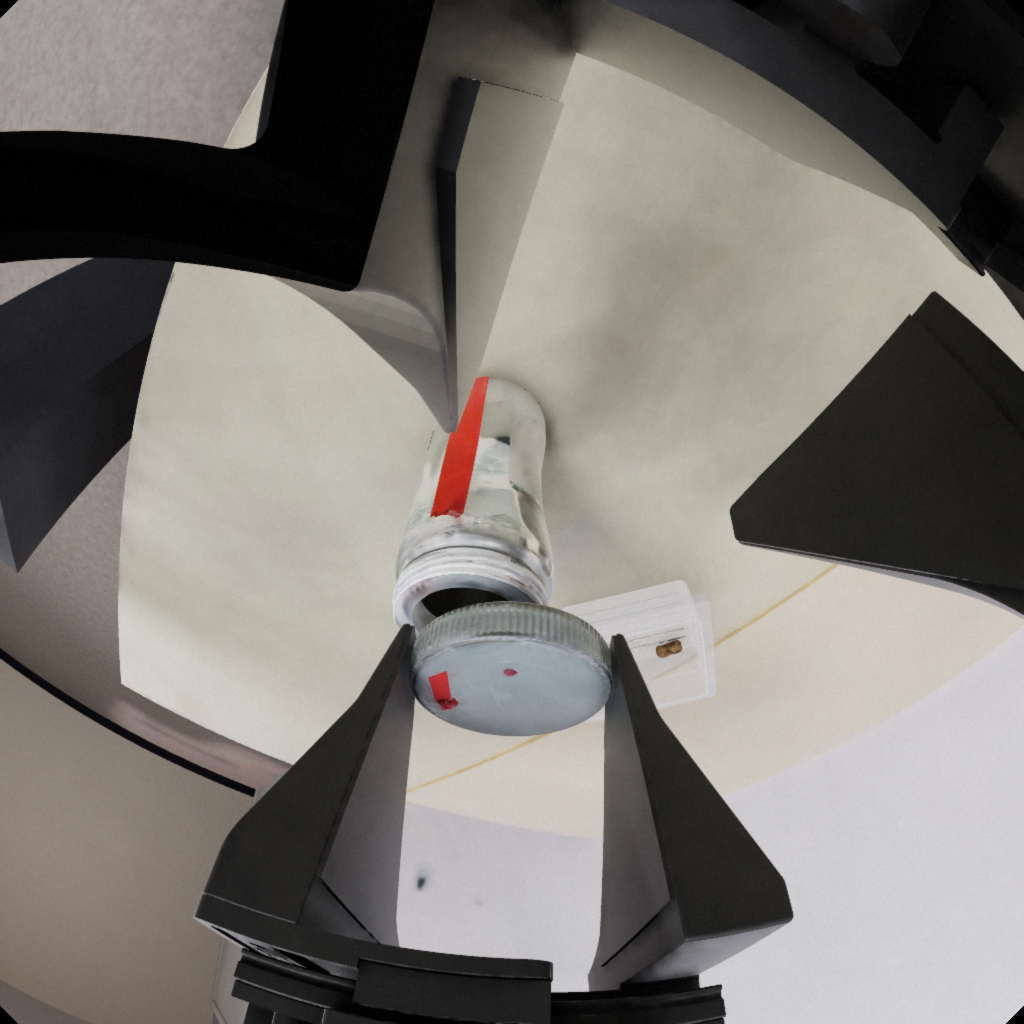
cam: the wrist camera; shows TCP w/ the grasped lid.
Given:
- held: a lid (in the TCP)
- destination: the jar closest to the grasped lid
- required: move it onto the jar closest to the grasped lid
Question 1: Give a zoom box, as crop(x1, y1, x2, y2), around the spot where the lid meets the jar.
crop(240, 470, 710, 940)
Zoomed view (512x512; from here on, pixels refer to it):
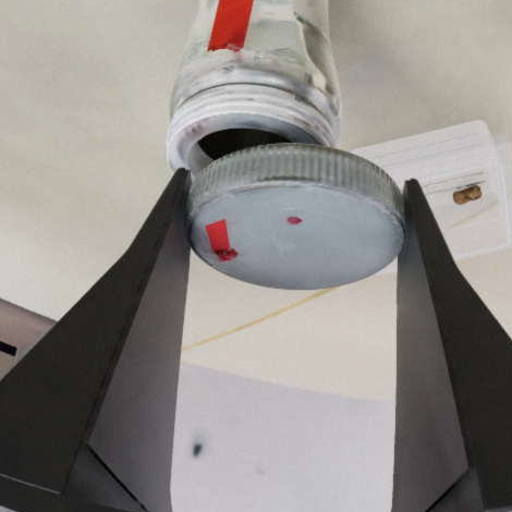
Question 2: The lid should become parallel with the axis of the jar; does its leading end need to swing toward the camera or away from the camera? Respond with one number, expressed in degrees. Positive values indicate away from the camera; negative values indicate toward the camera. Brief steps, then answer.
If it were straight, the lid would be seen about 58° from end-on
It's seen about 57° from end-on
Its tail end leans 58 - 57 = 1° toward the camera, so its leading end points away from the camera
So: -1
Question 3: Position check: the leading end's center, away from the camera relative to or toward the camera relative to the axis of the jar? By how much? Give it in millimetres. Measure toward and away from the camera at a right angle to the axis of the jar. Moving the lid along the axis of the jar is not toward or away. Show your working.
Leading end at [295, 209], jar at [248, 168]
Gap along the axis ≈ 14.2 mm
Pushed straight on, it lands at [297, 164]
Its miss has a component of 7.6 px toward the camera
Scale that way ≈ 2.24 px/mm
Offset = 7.6 / 2.24 = 3.4 mm
So: toward, 3.4 mm
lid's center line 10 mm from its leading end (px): [294, 244]
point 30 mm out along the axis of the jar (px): [238, 269]
